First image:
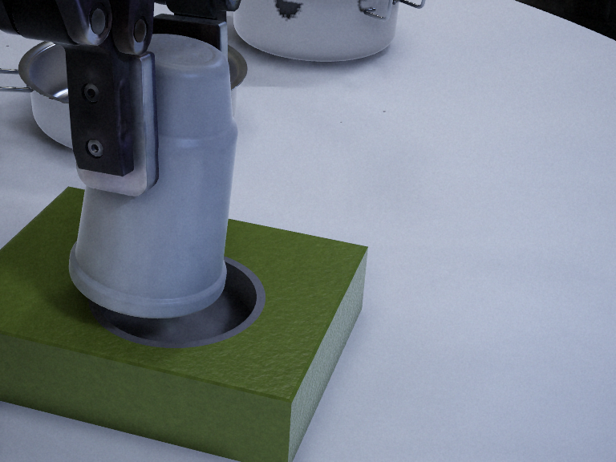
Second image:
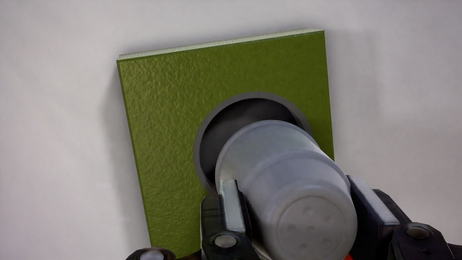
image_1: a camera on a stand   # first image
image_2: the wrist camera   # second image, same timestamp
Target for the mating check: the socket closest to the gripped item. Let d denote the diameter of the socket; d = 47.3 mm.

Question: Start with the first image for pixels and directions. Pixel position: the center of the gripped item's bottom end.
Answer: (147, 275)

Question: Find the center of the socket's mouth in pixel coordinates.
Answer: (177, 295)

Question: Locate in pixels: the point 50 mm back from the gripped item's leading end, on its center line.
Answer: (168, 122)

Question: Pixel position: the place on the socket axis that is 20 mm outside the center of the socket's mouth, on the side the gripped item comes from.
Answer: (177, 238)

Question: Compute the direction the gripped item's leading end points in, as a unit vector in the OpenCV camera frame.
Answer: [-0.19, 0.86, 0.48]

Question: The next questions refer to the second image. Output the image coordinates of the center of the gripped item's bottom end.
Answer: (269, 174)

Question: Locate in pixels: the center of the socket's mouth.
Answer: (254, 152)

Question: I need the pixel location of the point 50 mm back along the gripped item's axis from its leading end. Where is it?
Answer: (295, 208)

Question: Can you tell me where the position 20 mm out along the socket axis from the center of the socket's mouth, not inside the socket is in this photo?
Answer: (265, 167)

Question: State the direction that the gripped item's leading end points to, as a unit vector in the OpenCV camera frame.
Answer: [-0.08, -0.13, 0.99]

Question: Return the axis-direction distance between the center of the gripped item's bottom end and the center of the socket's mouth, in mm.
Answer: 7 mm

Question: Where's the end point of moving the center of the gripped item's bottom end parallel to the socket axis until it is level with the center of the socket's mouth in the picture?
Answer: (265, 168)

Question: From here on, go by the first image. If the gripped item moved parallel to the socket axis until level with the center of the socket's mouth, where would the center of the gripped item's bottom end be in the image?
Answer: (148, 296)

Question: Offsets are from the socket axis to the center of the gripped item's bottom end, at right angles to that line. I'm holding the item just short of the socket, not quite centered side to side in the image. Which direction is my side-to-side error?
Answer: Leftward.

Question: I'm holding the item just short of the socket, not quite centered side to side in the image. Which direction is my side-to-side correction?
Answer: Rightward.

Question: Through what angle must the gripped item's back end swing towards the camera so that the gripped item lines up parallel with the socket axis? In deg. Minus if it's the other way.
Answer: 0.4

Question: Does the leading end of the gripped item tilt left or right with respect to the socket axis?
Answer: left

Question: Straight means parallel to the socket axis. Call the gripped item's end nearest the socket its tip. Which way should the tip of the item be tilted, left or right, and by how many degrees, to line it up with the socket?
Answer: Right, 7.5 degrees
